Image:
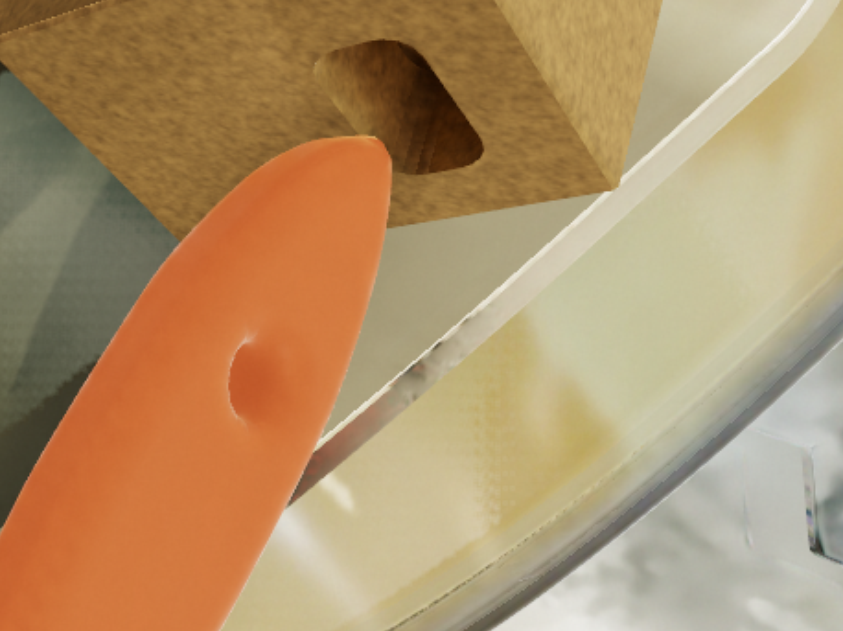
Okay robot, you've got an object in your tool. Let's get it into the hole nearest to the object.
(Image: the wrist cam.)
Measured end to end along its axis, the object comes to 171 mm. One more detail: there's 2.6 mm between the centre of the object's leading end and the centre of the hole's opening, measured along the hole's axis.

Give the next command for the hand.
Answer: Tilt the object's rear end 12 degrees right and 2 degrees to the far side, pivoting on its leading end. Move the object 0.0026 m right and 0.0024 m to the near side. Then guide it straight in.

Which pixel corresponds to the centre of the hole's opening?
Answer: (399, 111)

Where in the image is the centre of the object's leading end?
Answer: (358, 146)

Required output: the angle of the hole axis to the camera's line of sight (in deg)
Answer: 54 degrees

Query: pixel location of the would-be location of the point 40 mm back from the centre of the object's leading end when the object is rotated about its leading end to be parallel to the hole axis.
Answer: (244, 555)

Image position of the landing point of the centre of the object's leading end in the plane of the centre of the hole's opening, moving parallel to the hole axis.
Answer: (365, 121)
